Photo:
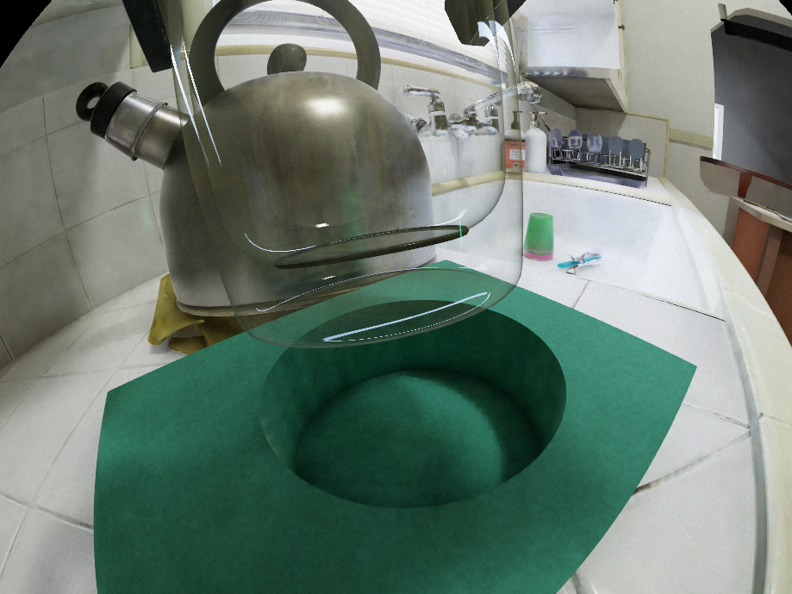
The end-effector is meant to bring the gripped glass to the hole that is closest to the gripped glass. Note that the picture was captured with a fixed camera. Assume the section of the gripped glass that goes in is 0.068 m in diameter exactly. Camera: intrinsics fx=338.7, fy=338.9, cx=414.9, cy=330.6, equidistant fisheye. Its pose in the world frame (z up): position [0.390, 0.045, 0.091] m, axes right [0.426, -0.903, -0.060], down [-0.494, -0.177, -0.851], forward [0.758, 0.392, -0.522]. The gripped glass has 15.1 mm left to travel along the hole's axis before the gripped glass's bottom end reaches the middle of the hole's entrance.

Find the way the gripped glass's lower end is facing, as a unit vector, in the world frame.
[-0.12, -0.15, -0.98]

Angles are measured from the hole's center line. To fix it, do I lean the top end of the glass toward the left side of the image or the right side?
Right side

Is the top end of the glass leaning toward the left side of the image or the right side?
Left side

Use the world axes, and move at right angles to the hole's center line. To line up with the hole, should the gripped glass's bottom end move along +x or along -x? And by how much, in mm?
4.7 mm -x

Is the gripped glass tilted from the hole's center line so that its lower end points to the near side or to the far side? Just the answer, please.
near side

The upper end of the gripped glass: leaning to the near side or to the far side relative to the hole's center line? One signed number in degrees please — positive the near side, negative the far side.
-11

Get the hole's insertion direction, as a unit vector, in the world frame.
[0.00, 0.00, -1.00]

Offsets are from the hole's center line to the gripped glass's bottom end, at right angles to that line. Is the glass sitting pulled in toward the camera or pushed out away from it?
Pushed out away from the camera, 8.6 mm.

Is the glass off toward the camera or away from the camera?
away from the camera
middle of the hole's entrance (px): (410, 368)
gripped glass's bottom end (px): (380, 296)
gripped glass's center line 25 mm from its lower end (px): (361, 187)
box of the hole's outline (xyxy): [259, 299, 566, 506]
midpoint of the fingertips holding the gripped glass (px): (321, 41)
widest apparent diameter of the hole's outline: 306 px
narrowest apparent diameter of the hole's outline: 206 px
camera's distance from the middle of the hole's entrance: 7.8 cm
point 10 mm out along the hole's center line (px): (407, 332)
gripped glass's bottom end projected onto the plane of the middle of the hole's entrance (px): (387, 350)
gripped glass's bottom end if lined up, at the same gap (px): (405, 311)
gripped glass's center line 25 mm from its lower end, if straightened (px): (368, 186)
